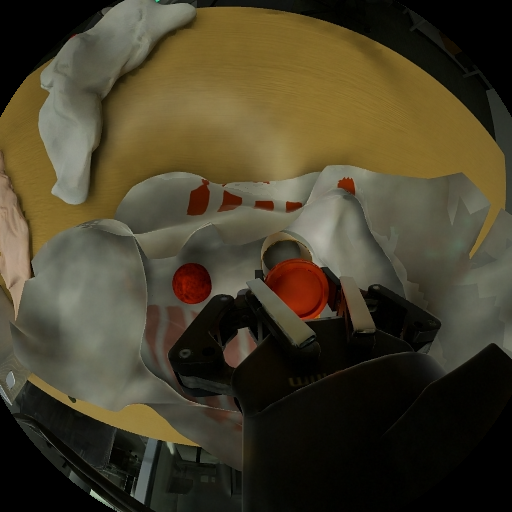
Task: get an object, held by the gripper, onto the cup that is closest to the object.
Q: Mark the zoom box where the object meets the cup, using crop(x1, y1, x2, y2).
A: crop(220, 210, 340, 330)
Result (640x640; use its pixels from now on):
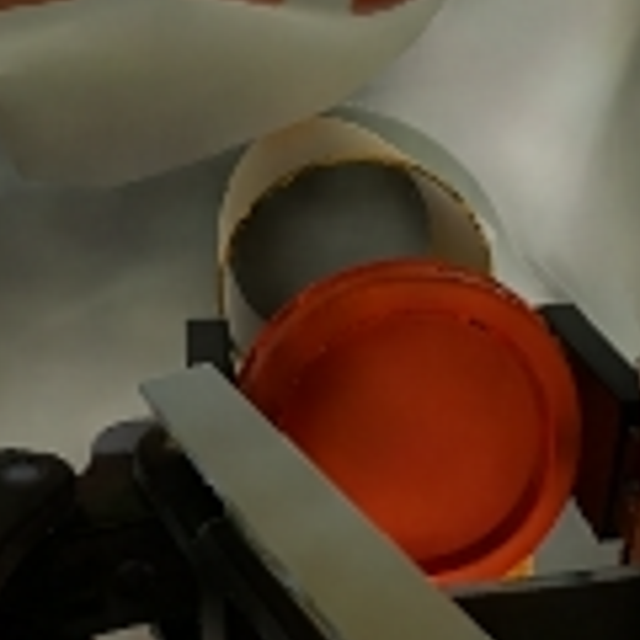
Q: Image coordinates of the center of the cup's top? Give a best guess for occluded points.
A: (359, 293)
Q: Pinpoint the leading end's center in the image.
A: (405, 434)
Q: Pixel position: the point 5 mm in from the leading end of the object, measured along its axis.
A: (413, 445)
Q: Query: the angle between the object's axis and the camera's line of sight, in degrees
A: 22.9
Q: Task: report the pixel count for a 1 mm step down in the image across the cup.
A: 6.0
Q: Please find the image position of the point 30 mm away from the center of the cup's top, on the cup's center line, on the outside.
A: (410, 362)
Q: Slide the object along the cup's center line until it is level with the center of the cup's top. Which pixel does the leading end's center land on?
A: (370, 376)
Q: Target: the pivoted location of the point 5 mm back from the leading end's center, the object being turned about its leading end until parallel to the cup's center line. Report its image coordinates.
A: (414, 449)
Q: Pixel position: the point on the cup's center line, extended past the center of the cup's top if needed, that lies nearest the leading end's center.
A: (395, 342)
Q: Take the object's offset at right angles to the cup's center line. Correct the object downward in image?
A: No
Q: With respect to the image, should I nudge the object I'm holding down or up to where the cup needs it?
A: up
